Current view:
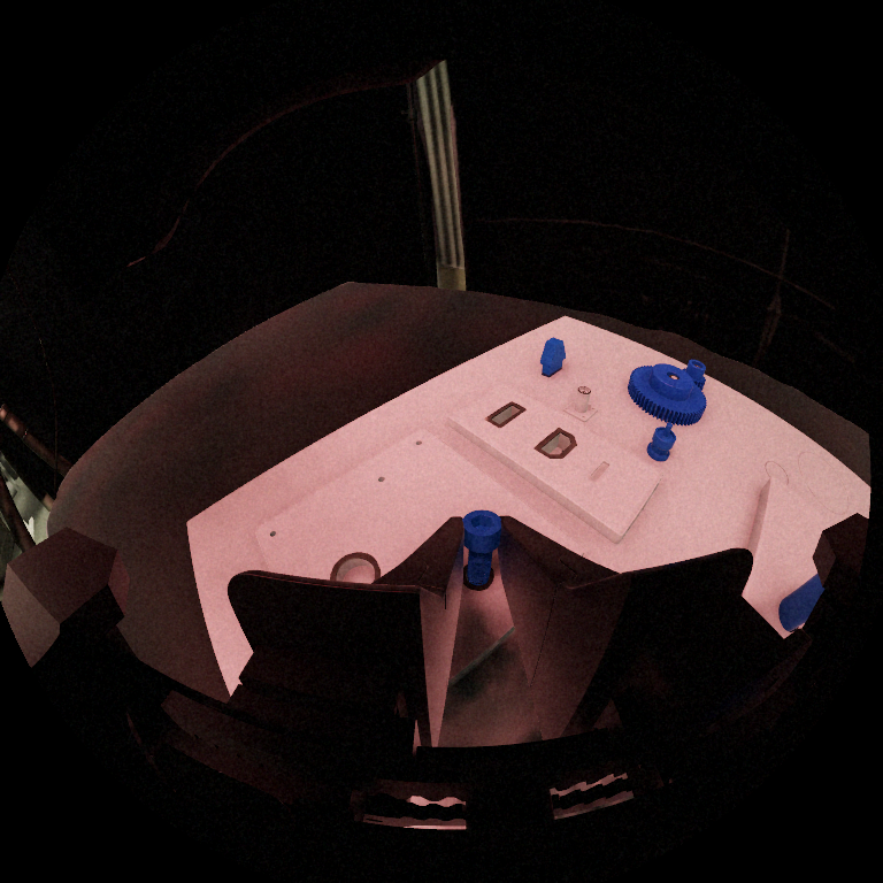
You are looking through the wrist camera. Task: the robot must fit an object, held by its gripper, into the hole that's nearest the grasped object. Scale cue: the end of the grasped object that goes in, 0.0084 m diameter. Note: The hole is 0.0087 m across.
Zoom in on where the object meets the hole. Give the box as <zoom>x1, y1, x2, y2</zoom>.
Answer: <zoom>430, 510, 550, 630</zoom>
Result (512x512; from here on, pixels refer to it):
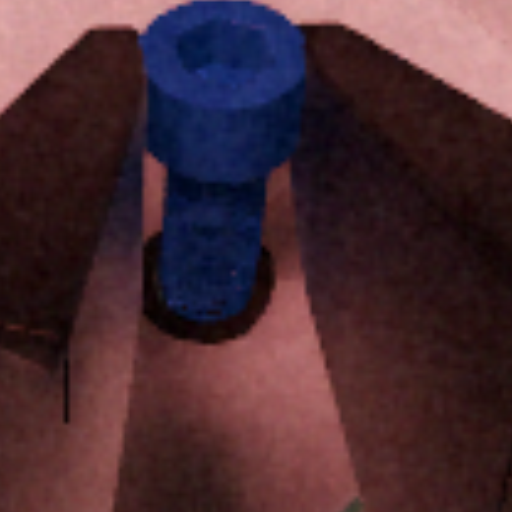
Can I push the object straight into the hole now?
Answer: No. Tilt the object's upper end 4° left and 15° closer to the camera, pivoting on its lower end. Shift the object 1.6 mm farther from the camera. Then guide it straight in.
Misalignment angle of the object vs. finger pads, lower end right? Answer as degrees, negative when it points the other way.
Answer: 0
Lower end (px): [206, 285]
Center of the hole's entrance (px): [203, 278]
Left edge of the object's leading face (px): [158, 285]
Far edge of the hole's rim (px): [202, 234]
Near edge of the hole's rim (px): [204, 323]
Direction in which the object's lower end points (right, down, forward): [0.02, 0.89, 0.46]
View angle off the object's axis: 39°
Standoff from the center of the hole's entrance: 2.2 mm
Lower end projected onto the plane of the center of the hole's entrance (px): [206, 295]
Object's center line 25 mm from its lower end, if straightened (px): [202, 152]
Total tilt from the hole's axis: 16°
